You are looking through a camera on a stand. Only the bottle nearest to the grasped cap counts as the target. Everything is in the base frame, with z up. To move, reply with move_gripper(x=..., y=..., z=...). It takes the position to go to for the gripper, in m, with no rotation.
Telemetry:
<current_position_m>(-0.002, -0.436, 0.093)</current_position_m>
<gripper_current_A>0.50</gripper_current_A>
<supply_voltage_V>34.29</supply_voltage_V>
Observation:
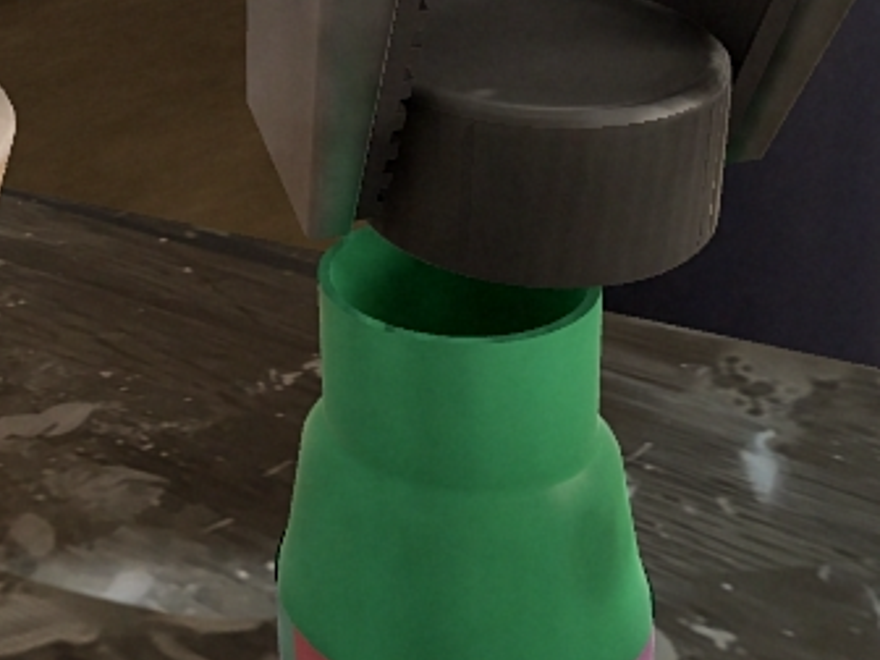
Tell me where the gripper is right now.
(-0.002, -0.436, 0.093)
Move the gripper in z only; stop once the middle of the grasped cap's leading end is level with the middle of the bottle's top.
move_gripper(x=-0.002, y=-0.436, z=0.086)
